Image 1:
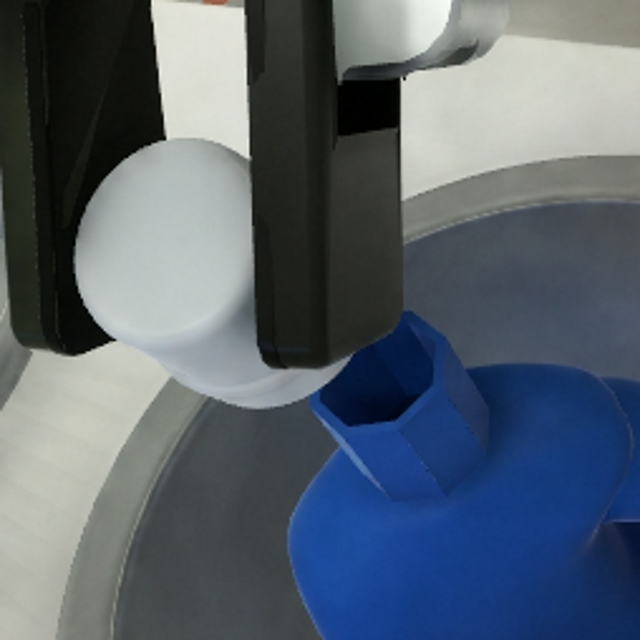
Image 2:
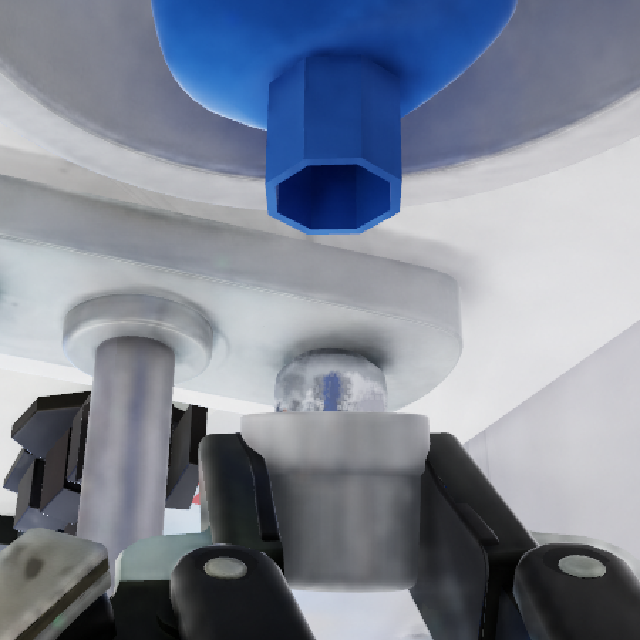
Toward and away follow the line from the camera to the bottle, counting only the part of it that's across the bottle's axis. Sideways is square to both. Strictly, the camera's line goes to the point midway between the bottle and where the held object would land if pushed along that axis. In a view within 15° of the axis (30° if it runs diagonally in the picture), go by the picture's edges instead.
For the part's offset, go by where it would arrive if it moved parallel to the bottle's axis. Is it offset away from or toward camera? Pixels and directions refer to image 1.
Toward
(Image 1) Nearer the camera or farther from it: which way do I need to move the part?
Farther from it.
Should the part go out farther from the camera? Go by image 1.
Yes
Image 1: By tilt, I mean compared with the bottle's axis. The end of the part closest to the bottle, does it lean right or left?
It leans right.
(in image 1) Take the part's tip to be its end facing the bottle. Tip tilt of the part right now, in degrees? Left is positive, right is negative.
-12°
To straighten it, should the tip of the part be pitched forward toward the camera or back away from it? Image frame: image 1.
The tip should be pitched forward toward the camera.
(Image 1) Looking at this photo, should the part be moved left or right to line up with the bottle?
It should be moved right.
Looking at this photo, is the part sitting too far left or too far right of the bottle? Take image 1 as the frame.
It's sitting too far left.
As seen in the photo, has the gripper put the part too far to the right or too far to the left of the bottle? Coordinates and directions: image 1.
It has put it too far to the left.
